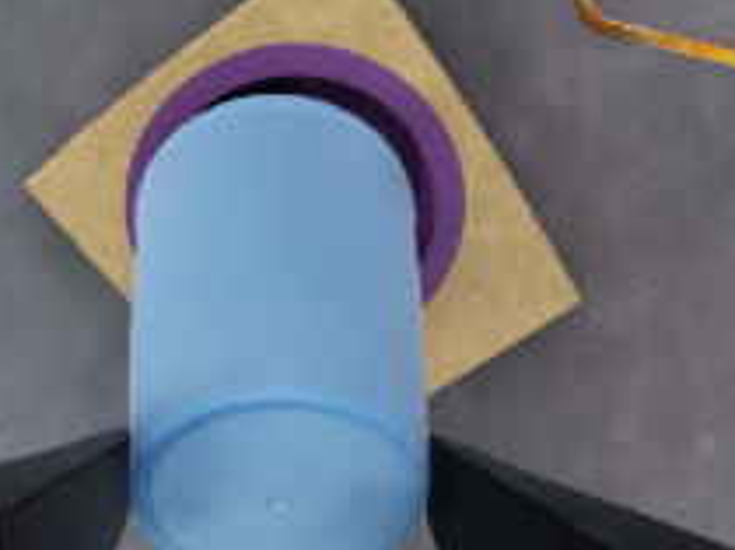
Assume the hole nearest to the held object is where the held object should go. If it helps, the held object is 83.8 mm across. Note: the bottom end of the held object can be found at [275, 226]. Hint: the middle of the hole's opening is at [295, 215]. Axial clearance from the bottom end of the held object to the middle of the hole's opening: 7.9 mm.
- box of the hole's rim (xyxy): [155, 76, 435, 338]
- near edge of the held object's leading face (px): [271, 93]
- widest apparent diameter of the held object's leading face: 279 px
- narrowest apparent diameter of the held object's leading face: 244 px
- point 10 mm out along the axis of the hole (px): [296, 227]
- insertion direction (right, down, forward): [0.02, -0.48, 0.88]
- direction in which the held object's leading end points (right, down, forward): [0.01, -0.59, 0.80]
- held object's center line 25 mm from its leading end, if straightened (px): [274, 259]
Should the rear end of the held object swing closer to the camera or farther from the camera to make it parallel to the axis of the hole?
closer
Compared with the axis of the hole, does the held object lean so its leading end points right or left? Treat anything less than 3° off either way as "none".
none
